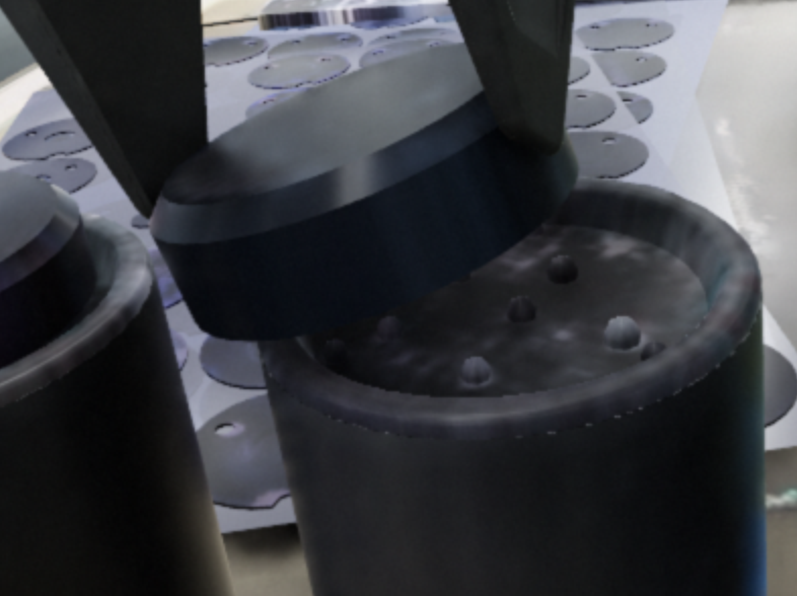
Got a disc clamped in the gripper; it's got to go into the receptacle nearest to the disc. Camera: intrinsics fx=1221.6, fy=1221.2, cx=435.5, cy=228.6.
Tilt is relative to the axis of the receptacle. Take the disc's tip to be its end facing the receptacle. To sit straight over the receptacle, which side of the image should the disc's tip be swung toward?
Left
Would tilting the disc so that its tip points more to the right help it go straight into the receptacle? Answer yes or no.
no
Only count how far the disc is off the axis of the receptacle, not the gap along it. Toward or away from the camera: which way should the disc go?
Toward the camera
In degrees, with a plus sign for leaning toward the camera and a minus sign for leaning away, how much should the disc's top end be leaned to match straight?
+5°
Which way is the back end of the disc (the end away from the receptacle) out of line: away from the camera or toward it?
Away from the camera
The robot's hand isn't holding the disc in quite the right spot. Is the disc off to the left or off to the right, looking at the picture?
It's off to the left.
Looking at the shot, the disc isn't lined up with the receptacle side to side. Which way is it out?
Left
